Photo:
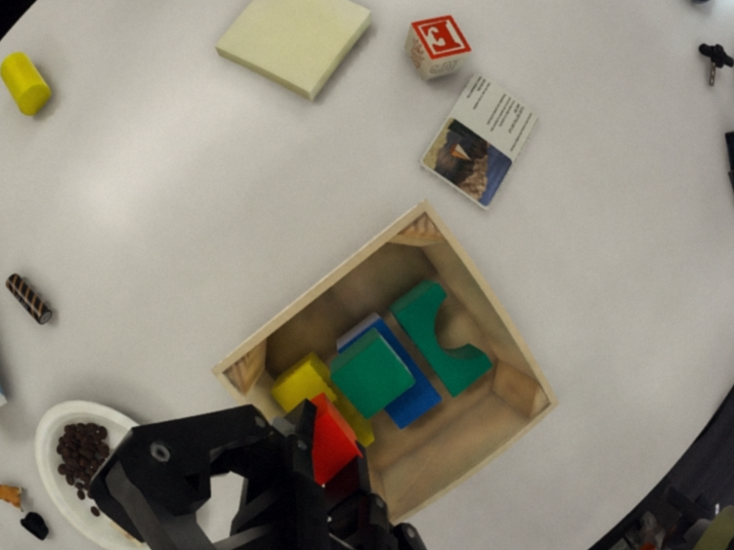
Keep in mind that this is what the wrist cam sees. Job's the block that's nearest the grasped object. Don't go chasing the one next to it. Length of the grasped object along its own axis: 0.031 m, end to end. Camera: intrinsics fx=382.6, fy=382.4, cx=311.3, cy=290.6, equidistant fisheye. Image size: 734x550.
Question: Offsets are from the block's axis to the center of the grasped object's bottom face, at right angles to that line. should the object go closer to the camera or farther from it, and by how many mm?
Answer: farther from the camera, 2.5 mm
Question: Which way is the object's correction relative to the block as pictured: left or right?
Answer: Right
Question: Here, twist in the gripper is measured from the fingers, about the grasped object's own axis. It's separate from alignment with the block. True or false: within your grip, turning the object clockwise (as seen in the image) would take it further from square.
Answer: True
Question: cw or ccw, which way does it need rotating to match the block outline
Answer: ccw
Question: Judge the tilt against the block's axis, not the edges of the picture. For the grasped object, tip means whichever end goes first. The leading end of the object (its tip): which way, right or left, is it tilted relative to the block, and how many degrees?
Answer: Left, 6°
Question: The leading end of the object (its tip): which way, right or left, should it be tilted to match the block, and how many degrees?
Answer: Right, 6°
